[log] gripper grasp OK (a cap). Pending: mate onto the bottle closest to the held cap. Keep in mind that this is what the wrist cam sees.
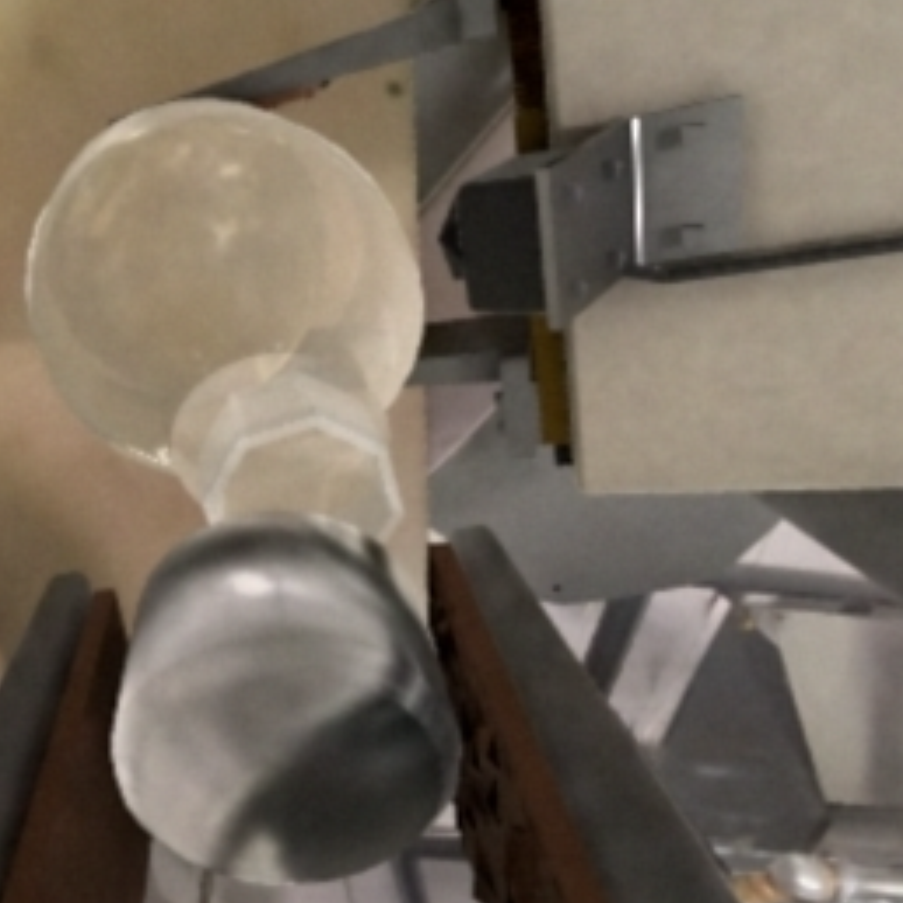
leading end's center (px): x=277, y=631
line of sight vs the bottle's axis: 29°
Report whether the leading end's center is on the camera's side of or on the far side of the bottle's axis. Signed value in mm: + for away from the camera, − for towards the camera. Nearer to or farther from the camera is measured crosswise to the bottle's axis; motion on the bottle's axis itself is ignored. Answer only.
3
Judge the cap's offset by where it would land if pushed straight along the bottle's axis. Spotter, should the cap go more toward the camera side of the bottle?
Yes
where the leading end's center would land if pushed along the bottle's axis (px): x=260, y=546
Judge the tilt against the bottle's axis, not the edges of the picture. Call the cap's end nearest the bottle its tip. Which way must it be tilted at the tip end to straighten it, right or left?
left
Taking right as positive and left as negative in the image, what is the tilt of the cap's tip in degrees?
6°
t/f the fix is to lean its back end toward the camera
true
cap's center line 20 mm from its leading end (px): x=285, y=788
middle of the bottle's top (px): x=305, y=510
